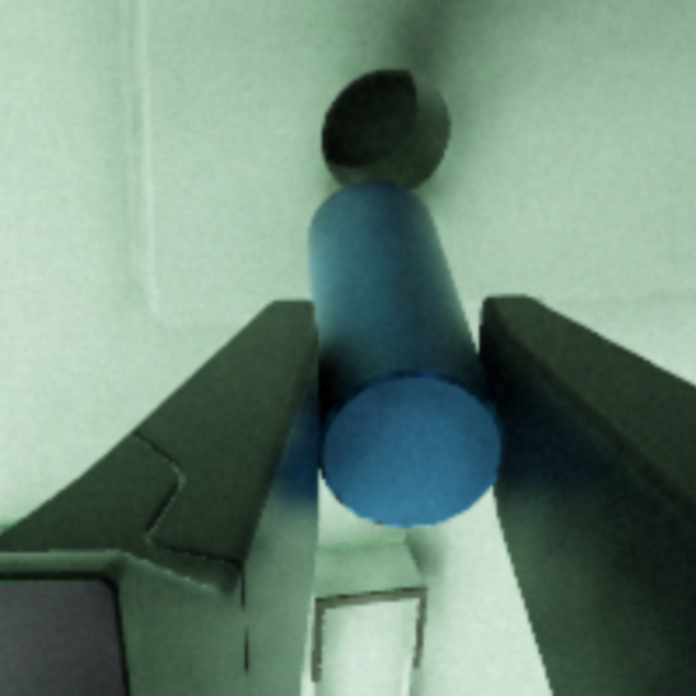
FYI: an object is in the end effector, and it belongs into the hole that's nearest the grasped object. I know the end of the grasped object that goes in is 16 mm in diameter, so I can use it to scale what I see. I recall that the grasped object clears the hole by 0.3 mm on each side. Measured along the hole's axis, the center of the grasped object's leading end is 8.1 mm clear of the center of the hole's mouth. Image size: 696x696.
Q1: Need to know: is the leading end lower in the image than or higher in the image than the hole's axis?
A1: Lower

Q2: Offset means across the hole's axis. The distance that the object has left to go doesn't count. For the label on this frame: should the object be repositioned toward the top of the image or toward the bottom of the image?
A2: Top

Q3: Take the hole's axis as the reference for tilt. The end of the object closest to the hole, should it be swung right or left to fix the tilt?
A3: It should be swung left.

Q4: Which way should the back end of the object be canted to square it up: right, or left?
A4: It should be canted right.

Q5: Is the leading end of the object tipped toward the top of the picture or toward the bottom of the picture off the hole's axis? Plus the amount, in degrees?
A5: 0°

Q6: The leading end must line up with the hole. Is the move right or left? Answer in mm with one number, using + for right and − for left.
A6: 3.8

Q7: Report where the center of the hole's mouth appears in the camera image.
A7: (386, 135)

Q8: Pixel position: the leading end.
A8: (371, 240)

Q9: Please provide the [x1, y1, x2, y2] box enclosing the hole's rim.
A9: [323, 68, 450, 198]

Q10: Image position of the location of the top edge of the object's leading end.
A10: (374, 178)

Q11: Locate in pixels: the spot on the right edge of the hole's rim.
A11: (450, 132)

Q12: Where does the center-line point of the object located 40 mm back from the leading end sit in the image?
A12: (400, 398)

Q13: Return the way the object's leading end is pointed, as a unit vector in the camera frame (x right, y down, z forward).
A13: [0.02, -0.44, 0.90]

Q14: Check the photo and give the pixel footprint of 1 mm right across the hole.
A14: 7.6

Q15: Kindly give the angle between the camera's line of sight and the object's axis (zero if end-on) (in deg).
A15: 22°

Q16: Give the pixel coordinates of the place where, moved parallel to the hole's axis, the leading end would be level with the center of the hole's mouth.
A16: (354, 218)
